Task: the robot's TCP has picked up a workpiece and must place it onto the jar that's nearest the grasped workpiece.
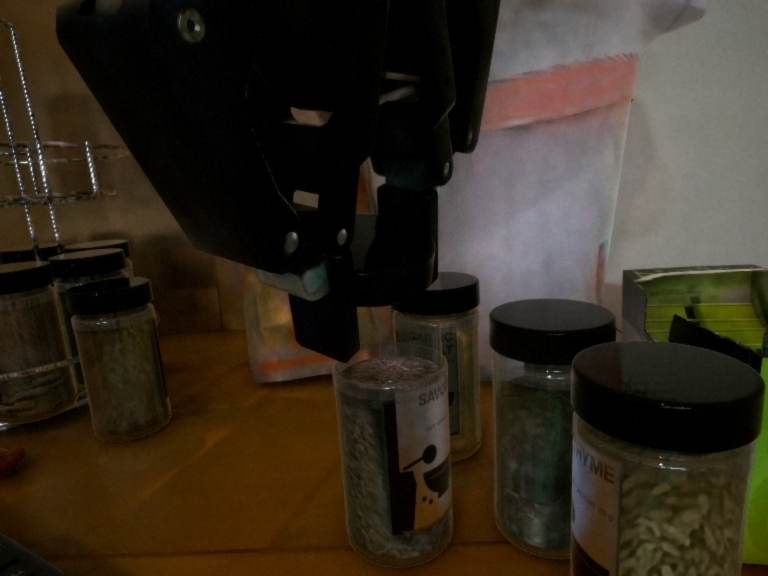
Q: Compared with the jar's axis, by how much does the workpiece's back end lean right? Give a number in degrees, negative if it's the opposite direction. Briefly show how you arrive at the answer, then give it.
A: Bottom at [365, 271]
10 mm back along its center line: [366, 244]
If it were straight, that would be at [363, 242]
The difference has a component of 2.9 px right
At about 3.01 px/mm, that's 2.9 / 3.01 = 1.0 mm
Its back end leans asin(1.0 / 10) = 6° that way, so its bottom points left
Final answer: 6
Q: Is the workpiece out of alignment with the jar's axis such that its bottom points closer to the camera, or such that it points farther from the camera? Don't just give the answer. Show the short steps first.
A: If it were straight, the workpiece would be seen about 79° from end-on
It's seen about 61° from end-on
Its back end leans 79 - 61 = 18° closer to the camera, so its bottom points farther from the camera
Final answer: farther
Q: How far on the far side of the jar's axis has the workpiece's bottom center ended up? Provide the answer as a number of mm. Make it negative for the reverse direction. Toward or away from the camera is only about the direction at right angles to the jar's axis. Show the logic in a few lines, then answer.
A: Bottom at [365, 271], jar at [389, 361]
Gap along the axis ≈ 37.7 mm
Pushed straight on, it lands at [373, 375]
Its miss has a component of 13.0 px closer to the camera
Scale that way ≈ 1.02 px/mm
Offset = 13.0 / 1.02 = 12.7 mm
Final answer: -12.7
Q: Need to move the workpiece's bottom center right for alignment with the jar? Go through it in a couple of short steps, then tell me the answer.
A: Bottom at [365, 271], jar at [389, 361]
Gap along the axis ≈ 37.7 mm
Pushed straight on, it lands at [373, 375]
Its miss has a component of 17.0 px left
Scale that way ≈ 2.72 px/mm
Offset = 17.0 / 2.72 = 6.2 mm
Final answer: yes
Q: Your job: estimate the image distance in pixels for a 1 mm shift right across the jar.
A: 2.6
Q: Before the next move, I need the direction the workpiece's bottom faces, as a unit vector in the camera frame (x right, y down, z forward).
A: [-0.05, 0.85, 0.52]
